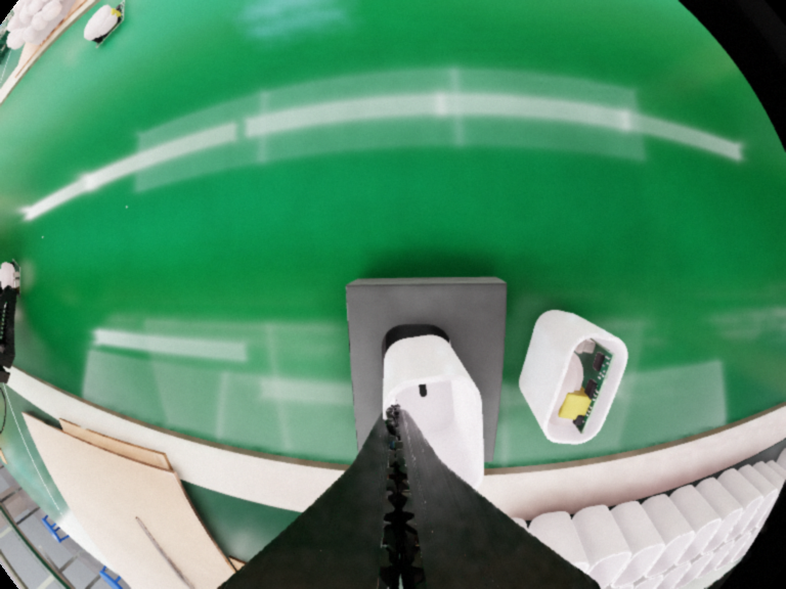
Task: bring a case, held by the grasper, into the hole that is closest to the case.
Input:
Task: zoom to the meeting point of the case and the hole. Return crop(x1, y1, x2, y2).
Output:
crop(290, 250, 520, 480)
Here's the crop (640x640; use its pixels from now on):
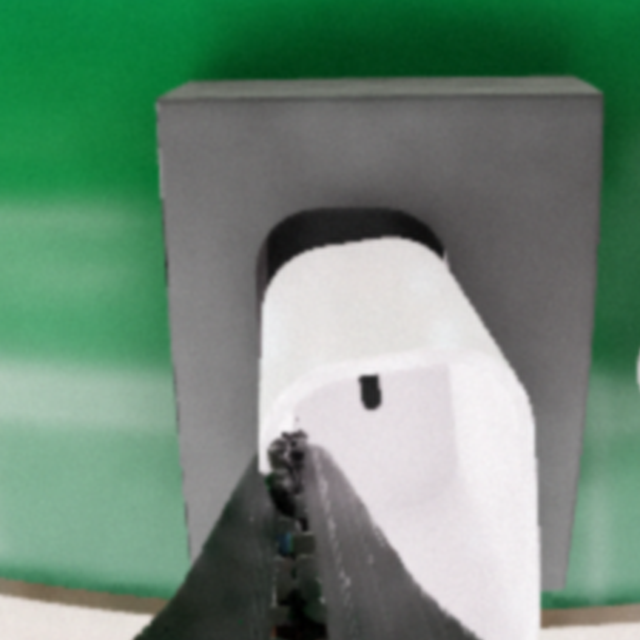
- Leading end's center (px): (370, 388)
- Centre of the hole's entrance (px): (352, 358)
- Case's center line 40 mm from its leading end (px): (407, 542)
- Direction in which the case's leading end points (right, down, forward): [-0.01, -0.13, 0.99]
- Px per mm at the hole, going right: 6.9
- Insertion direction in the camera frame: [0.12, -0.16, 0.98]
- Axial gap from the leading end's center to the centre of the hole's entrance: 4 mm
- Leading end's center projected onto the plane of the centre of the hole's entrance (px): (370, 377)
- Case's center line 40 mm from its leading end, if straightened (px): (355, 550)
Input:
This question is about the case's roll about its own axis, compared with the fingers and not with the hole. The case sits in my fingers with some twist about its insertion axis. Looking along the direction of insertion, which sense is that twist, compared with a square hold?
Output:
Counterclockwise
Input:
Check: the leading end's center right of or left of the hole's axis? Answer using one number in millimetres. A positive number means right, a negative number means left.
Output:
3
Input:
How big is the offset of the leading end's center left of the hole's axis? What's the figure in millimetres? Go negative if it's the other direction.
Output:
-3
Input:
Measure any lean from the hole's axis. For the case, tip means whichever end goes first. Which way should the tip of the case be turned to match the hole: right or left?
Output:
Right
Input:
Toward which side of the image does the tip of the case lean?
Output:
Left
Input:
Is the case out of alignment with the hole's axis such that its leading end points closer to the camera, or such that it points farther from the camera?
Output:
Farther
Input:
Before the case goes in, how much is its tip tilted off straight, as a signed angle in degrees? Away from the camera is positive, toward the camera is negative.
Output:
+2°
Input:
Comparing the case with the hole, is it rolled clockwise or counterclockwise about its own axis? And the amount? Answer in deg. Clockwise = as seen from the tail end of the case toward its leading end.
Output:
Counterclockwise, 7°
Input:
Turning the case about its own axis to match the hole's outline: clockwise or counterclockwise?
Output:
Clockwise
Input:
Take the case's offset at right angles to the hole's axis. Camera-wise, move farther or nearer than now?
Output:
Nearer
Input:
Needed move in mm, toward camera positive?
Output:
3 mm
